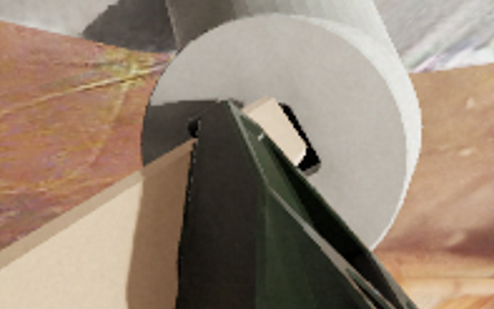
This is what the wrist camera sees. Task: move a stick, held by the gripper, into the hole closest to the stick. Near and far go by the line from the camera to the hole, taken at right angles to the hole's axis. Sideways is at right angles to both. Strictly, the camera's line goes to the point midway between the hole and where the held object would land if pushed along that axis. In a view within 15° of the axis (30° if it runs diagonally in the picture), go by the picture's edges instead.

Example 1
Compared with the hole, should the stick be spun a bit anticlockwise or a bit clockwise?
clockwise

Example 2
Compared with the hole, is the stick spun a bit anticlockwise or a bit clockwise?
anticlockwise

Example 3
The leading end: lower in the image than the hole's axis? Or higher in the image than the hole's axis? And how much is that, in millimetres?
higher, 2.2 mm

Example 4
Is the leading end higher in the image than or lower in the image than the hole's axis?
higher

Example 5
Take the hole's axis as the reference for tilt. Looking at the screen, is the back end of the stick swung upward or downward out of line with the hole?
downward

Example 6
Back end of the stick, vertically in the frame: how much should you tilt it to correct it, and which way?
4°, up
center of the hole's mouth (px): (264, 156)
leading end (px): (253, 146)
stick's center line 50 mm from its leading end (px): (117, 260)
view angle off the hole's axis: 18 deg
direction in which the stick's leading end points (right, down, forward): [0.34, -0.26, 0.90]
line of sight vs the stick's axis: 18 deg
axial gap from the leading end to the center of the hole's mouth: 2.5 mm
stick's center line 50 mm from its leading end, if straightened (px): (95, 229)
